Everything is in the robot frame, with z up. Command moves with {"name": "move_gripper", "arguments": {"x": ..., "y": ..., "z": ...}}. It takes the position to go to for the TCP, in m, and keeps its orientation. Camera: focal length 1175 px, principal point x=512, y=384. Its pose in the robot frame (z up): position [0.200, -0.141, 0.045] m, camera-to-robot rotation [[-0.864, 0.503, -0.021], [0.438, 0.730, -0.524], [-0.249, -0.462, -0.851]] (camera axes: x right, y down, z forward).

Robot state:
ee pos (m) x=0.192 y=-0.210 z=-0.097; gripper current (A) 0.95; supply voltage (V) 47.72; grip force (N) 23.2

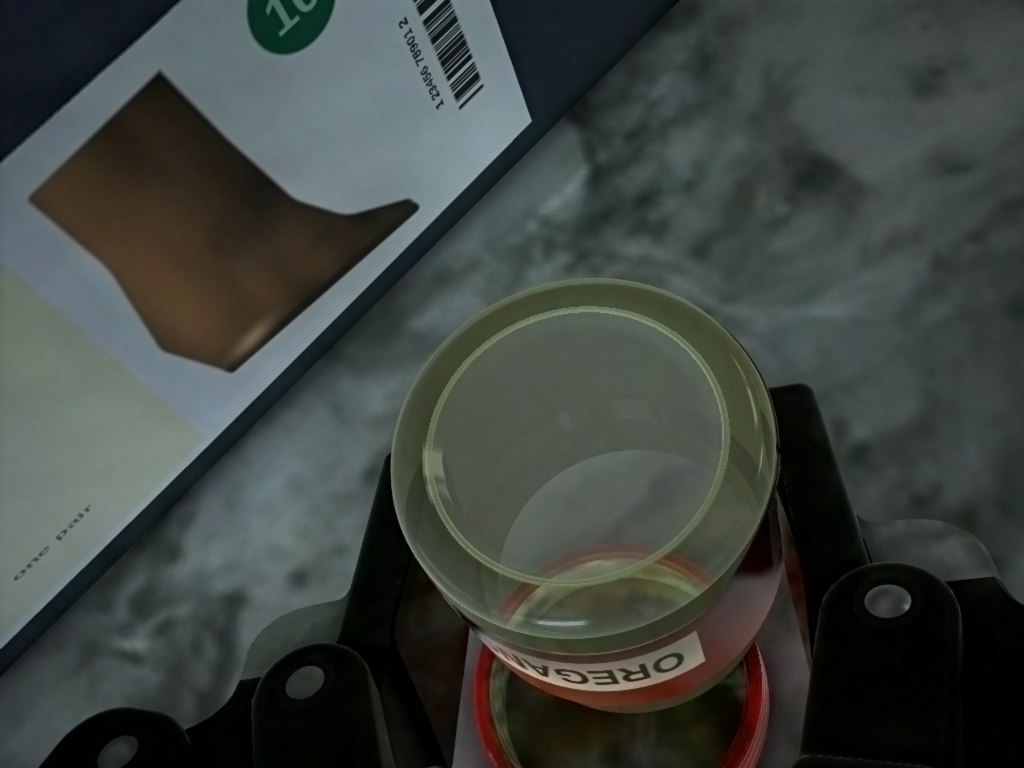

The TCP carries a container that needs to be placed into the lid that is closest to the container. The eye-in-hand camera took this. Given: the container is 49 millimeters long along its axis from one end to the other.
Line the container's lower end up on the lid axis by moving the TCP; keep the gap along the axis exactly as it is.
{"name": "move_gripper", "arguments": {"x": 0.202, "y": -0.201, "z": -0.097}}
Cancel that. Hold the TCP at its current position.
{"name": "move_gripper", "arguments": {"x": 0.192, "y": -0.210, "z": -0.097}}
